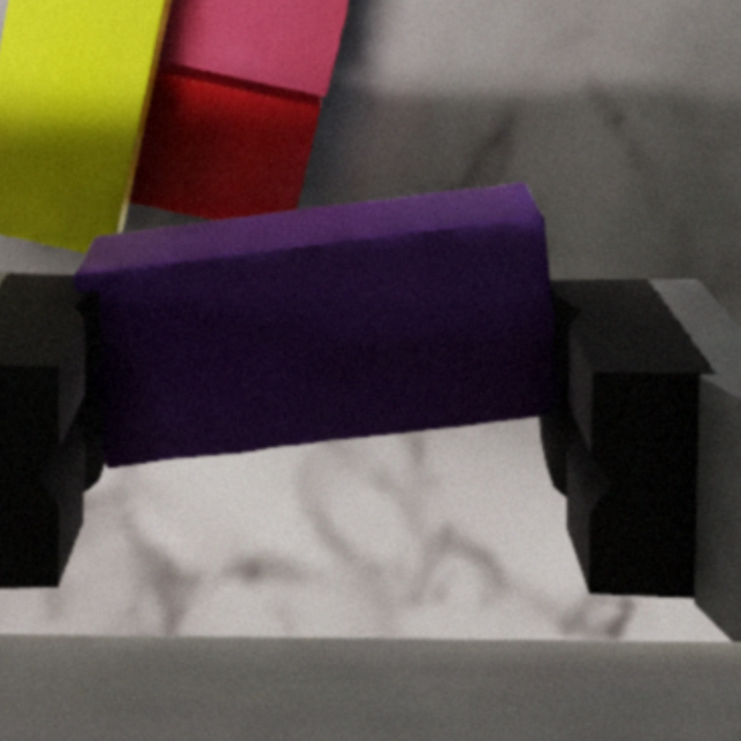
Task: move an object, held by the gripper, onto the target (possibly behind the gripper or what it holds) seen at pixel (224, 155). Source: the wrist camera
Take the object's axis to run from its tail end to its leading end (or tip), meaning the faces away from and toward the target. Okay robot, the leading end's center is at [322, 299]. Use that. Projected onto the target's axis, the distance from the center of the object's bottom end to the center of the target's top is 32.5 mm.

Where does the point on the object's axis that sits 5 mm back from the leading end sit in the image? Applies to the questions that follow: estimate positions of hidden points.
[321, 332]
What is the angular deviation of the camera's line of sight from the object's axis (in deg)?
33
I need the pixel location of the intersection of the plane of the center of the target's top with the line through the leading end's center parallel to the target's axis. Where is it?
[324, 153]
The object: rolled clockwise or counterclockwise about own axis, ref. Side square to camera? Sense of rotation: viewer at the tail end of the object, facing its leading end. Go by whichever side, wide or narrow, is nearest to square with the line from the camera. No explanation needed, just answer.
counterclockwise
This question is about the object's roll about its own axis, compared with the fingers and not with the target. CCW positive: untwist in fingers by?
-8°
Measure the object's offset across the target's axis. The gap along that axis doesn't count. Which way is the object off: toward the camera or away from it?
Toward the camera, 2.2 mm.
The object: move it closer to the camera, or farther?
Farther
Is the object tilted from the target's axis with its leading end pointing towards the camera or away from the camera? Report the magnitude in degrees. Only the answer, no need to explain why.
0 degrees
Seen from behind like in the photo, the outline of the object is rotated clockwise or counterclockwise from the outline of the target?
counterclockwise
